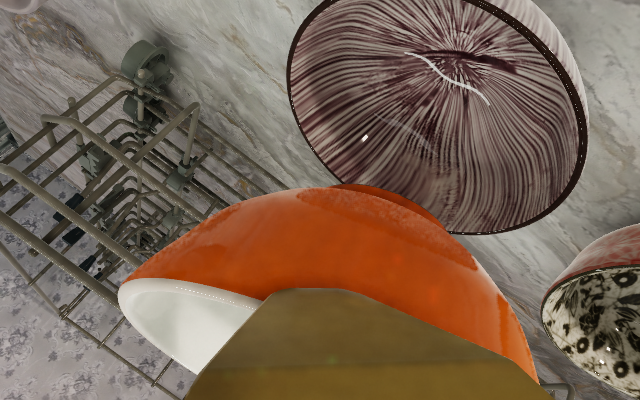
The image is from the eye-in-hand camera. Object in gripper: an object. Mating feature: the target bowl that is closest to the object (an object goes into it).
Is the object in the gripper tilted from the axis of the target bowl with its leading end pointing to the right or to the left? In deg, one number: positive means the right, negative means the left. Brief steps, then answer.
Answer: Leading end at (377, 233)
20 mm back along its center line: (357, 283)
If it were straight, that would be at (349, 280)
The difference has a component of 8.8 px to the right
At about 3.18 px/mm, that's 8.8 / 3.18 = 2.8 mm
Its tail end leans asin(2.8 / 20) = 8° that way, so its leading end points to the left
=> -8
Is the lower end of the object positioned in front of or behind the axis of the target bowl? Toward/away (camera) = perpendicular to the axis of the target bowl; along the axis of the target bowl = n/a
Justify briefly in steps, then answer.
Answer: Leading end at (377, 233), target bowl at (413, 134)
Gap along the axis ≈ 41.2 mm
Pushed straight in, it lands at (423, 154)
Its miss has a component of 12.7 px away from the viewer
Scale that way ≈ 1.82 px/mm
Offset = 12.7 / 1.82 = 7.0 mm
=> behind
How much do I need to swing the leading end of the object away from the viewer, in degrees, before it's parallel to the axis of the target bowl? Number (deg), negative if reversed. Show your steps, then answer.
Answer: Leading end at (377, 233)
20 mm back along its center line: (357, 283)
If it were straight, that would be at (349, 280)
The difference has a component of 0.9 px toward the viewer
At about 1.28 px/mm, that's 0.9 / 1.28 = 0.7 mm
Its tail end leans asin(0.7 / 20) = 2° that way, so its leading end points away from the viewer
=> -2
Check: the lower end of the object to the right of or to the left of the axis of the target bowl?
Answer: right
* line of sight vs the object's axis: 58°
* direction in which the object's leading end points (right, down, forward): [0.37, -0.75, 0.54]
